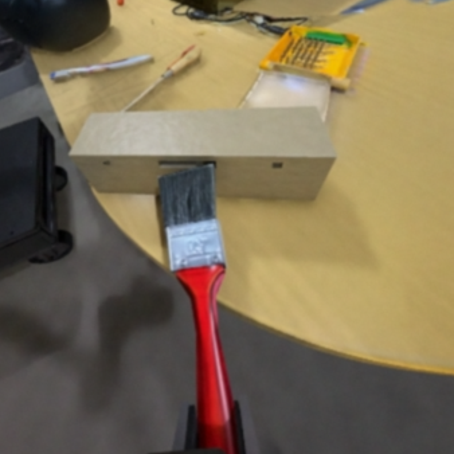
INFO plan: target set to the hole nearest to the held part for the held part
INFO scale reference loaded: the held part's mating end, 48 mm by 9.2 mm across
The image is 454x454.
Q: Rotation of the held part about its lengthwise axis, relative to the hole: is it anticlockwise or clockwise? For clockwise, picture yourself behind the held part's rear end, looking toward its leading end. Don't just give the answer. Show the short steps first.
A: Across its leading end, its midline runs from (159, 178) to (214, 165)
Matched to the hole, that would run from (158, 176) to (214, 167)
So it's rolled about 9° anticlockwise
Answer: Anticlockwise
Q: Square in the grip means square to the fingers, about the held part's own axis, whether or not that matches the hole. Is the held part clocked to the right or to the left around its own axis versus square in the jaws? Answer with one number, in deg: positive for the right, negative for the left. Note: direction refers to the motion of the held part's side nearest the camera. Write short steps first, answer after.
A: Across its leading end, its midline runs from (159, 178) to (214, 165)
Square in the fingers, that would run from (158, 176) to (214, 166)
So it's rolled about 7° to the left
Answer: -7
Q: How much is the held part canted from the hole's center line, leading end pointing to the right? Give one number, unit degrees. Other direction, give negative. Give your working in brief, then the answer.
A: Leading end at (186, 172)
50 mm back along its center line: (195, 236)
If it were straight, that would be at (179, 234)
The difference has a component of 15.8 px to the right
At about 1.43 px/mm, that's 15.8 / 1.43 = 11.0 mm
Its rear end leans asin(11.0 / 50) = 13° that way, so its leading end points to the left
Answer: -13
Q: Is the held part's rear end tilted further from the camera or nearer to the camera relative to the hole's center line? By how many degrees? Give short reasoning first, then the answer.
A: If it were straight, the held part would be seen about 58° from end-on
It's seen about 66° from end-on
Its rear end leans 66 - 58 = 8° further from the camera, so its leading end points nearer to the camera
Answer: 8 deg further
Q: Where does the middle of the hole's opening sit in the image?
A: (186, 164)
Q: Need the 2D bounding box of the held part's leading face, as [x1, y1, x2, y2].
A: [157, 163, 215, 180]
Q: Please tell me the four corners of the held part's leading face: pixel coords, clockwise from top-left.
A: (157, 176), (213, 163), (215, 167), (161, 180)
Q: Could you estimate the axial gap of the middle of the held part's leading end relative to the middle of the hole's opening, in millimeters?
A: 7.0
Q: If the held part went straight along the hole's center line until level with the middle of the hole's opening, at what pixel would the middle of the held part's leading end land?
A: (187, 165)
